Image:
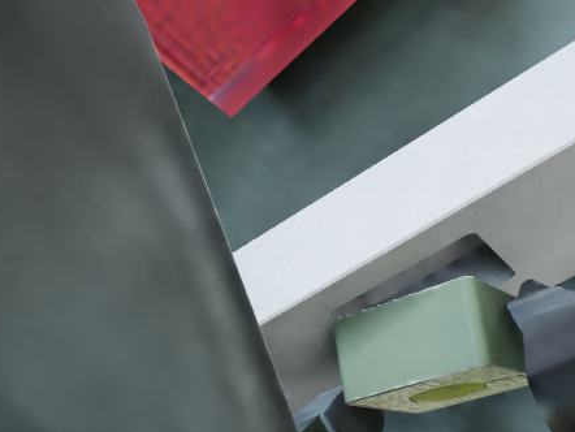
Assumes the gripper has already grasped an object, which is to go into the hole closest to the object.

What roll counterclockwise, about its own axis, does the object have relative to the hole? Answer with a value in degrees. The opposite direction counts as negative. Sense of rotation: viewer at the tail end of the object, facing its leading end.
8
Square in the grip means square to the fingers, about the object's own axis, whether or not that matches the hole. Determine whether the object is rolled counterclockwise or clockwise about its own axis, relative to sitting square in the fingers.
Counterclockwise
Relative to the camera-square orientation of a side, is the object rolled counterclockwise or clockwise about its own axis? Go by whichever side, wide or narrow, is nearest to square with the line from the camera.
Counterclockwise
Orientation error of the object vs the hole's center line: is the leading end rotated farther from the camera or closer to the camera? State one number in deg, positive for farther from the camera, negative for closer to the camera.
-3
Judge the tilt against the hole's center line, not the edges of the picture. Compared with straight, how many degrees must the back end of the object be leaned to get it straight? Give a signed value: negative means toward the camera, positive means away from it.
-3°
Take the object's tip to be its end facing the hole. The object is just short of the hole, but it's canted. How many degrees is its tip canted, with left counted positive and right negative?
-13°
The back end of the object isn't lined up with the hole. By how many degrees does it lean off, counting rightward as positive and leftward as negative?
-13°
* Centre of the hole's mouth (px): (426, 293)
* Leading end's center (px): (433, 311)
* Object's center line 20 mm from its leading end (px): (447, 389)
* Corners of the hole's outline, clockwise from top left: (323, 315), (474, 230), (517, 274), (389, 344)
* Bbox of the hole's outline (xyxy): [323, 230, 517, 344]
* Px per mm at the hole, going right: 4.0
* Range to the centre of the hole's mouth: 20.0 cm
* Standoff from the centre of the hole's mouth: 5.0 mm
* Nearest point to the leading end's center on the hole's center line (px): (434, 311)
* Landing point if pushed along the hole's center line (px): (425, 294)
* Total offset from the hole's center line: 0.3 mm
